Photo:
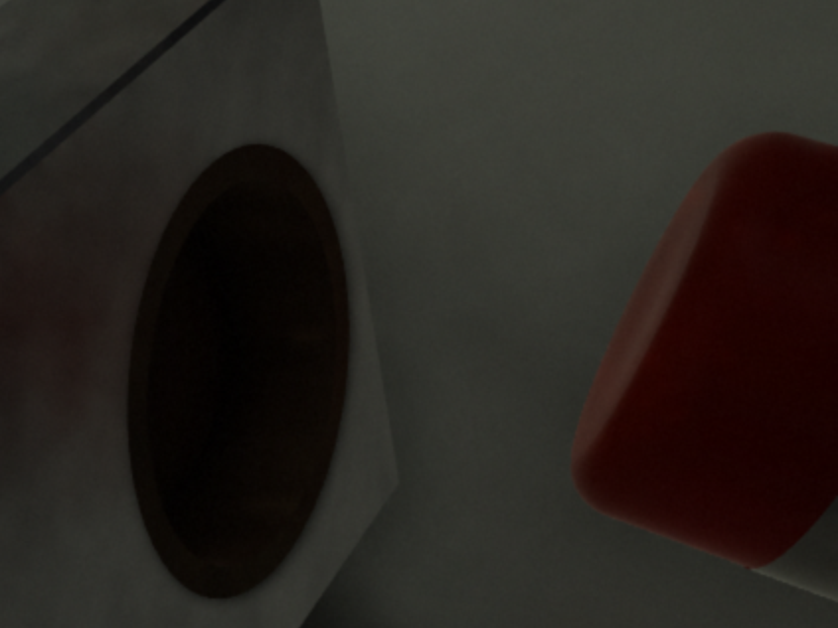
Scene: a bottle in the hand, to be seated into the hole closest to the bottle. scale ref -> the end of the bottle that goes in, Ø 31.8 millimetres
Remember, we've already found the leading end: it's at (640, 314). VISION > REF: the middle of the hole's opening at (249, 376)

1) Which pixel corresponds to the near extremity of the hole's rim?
(148, 374)
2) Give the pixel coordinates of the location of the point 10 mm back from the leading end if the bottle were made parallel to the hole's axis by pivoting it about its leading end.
(786, 319)
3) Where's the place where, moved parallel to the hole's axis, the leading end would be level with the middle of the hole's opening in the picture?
(322, 303)
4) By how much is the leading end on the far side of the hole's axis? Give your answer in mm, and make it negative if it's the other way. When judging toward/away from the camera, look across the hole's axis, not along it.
12.8
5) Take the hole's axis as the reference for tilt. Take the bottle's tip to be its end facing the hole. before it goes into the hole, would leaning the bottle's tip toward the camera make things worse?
yes
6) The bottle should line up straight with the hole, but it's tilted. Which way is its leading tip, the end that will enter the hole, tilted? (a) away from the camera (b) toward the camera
b
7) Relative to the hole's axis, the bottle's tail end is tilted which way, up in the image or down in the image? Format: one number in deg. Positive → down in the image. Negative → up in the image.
17
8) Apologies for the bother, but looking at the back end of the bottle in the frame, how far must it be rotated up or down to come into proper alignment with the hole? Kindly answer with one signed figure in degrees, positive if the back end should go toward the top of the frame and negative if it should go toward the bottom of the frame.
+17°
